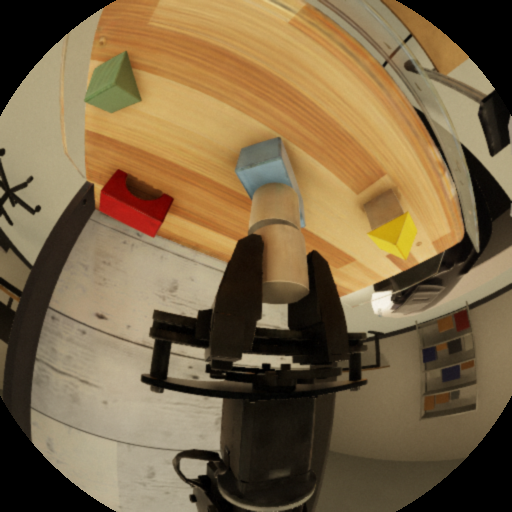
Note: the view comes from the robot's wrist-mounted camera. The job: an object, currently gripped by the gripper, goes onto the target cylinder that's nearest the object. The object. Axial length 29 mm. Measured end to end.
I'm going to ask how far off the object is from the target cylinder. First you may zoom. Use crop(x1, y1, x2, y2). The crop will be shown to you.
crop(200, 180, 320, 300)
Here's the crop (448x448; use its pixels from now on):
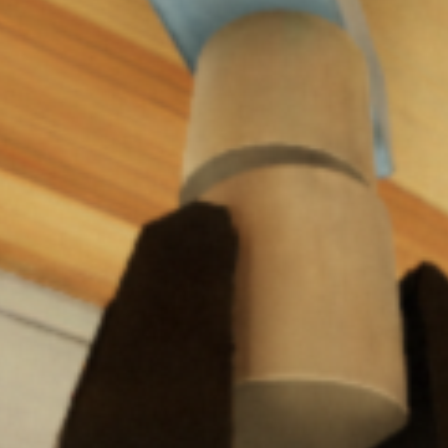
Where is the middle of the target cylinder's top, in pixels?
(277, 212)
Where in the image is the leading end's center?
(289, 229)
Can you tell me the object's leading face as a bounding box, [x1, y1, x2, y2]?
[189, 162, 390, 283]
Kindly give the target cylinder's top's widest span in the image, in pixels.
199 px
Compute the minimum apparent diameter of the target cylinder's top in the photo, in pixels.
123 px
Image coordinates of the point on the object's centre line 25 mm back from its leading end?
(290, 395)
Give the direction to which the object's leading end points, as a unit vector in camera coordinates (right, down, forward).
[0.05, -0.85, 0.53]
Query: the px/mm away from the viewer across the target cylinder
4.3
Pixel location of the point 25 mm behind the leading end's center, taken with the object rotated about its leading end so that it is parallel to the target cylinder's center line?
(283, 394)
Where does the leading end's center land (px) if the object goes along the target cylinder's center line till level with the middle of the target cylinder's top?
(290, 211)
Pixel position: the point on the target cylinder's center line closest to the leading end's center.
(276, 230)
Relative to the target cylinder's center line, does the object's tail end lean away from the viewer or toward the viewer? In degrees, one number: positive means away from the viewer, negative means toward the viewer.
0
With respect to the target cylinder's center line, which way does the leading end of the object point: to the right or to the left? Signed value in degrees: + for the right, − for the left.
-2
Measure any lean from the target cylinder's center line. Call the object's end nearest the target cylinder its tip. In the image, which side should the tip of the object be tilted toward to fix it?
Right
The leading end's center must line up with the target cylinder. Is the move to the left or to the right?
left
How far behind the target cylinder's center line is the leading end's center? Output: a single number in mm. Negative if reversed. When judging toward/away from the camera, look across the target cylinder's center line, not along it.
-0.3
